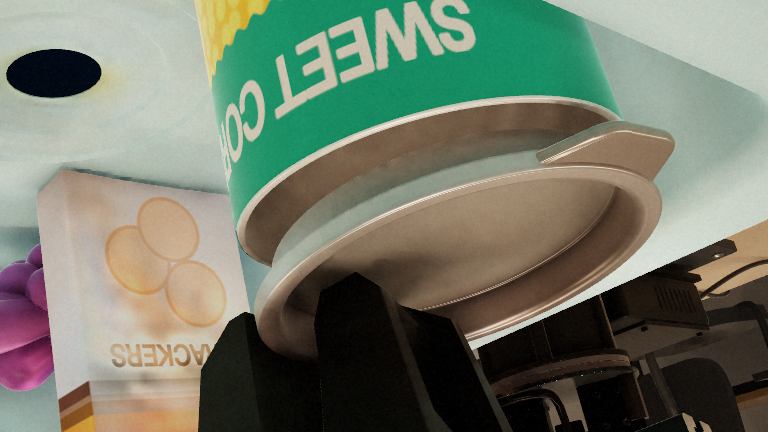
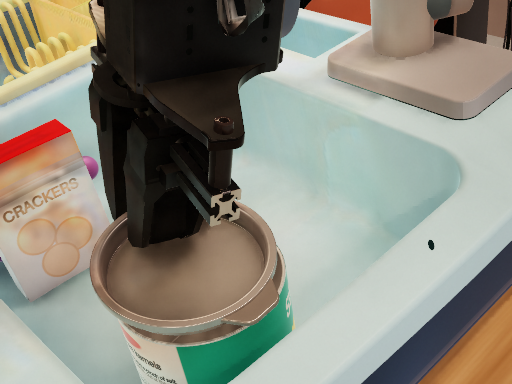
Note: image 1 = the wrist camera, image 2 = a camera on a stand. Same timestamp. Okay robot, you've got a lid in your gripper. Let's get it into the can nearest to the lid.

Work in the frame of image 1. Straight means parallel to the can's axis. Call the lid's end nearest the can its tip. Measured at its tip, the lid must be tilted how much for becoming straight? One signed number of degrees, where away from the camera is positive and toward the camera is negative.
-5°

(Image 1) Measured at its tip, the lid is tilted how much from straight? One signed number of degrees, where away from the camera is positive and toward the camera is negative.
+5°

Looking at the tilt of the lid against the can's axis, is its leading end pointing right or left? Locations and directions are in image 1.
Left

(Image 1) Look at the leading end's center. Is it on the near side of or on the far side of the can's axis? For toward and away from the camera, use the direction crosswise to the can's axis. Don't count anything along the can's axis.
Far side

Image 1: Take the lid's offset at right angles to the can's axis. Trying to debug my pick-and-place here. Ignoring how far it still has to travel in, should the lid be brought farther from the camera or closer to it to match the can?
Closer
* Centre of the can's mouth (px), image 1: (434, 204)
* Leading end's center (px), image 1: (444, 232)
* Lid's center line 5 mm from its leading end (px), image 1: (454, 260)
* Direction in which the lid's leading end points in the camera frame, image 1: [-0.27, -0.86, 0.44]
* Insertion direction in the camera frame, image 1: [-0.23, -0.91, 0.36]
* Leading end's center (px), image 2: (186, 271)
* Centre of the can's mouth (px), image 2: (198, 277)
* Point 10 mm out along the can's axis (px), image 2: (192, 255)
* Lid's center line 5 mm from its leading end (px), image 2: (184, 261)
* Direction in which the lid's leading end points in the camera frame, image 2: [0.05, 0.76, 0.64]
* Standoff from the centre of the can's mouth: 3.7 mm
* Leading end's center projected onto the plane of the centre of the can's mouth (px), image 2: (188, 279)
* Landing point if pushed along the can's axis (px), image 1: (438, 211)
